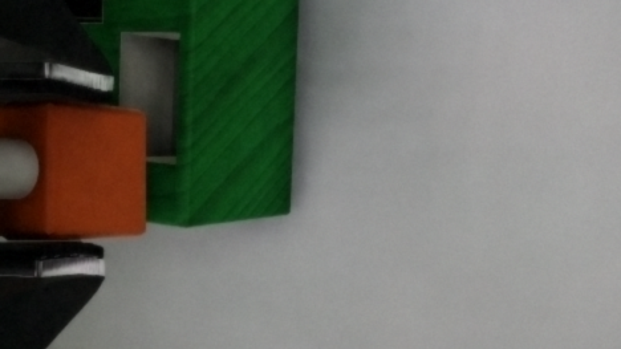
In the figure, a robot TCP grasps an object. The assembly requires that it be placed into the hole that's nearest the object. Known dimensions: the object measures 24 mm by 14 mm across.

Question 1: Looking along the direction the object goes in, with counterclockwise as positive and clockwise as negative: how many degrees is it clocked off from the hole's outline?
7°

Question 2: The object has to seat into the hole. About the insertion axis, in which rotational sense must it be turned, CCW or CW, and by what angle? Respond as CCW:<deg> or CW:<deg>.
CW:7

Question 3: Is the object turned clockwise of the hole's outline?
No.

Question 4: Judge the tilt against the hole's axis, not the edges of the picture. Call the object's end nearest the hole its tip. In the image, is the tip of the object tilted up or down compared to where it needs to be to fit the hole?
down

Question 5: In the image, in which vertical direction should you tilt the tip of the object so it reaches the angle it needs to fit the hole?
Up

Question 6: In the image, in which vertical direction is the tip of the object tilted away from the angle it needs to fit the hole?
Down

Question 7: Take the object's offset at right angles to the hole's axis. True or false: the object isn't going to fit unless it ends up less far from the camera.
False

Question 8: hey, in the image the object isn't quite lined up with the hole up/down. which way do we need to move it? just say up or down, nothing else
up

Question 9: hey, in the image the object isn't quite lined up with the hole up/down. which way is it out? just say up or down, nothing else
down

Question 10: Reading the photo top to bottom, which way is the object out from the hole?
Toward the bottom

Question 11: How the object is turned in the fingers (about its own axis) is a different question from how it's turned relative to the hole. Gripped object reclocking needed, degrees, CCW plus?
-3°

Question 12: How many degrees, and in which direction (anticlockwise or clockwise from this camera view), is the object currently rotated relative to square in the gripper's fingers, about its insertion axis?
3°, anticlockwise

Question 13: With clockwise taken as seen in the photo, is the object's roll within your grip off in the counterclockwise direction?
Yes
